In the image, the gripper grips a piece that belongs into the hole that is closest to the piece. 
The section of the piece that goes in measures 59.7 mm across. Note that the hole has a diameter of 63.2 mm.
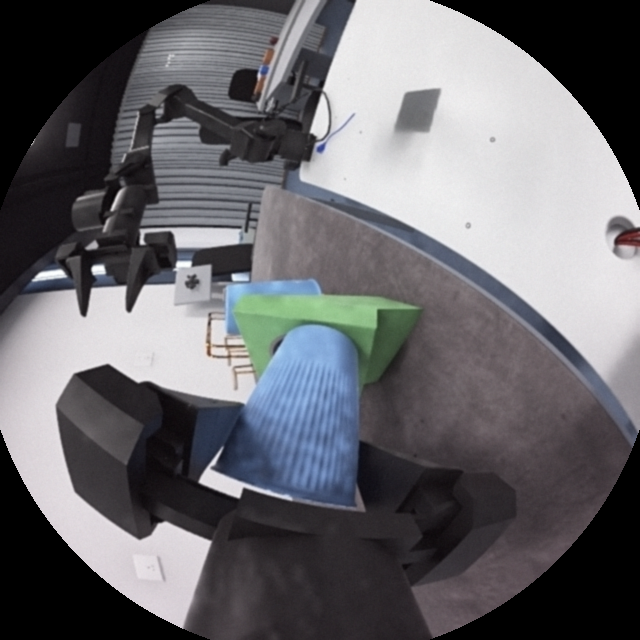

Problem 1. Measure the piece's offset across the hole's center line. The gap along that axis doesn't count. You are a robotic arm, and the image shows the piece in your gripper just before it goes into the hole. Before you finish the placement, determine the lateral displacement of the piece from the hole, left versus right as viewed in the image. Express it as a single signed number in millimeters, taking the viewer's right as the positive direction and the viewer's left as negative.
+6.9 mm
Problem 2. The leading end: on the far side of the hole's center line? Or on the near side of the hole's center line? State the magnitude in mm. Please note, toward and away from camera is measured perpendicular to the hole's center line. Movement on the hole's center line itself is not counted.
22.4 mm to the near side
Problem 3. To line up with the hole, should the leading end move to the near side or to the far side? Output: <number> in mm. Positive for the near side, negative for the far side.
-22.4
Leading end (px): (320, 350)
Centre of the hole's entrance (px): (308, 361)
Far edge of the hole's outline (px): (304, 379)
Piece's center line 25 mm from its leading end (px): (313, 377)
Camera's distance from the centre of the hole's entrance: 19.9 cm
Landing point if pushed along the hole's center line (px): (320, 347)
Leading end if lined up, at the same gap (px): (307, 363)
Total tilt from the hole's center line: 0°
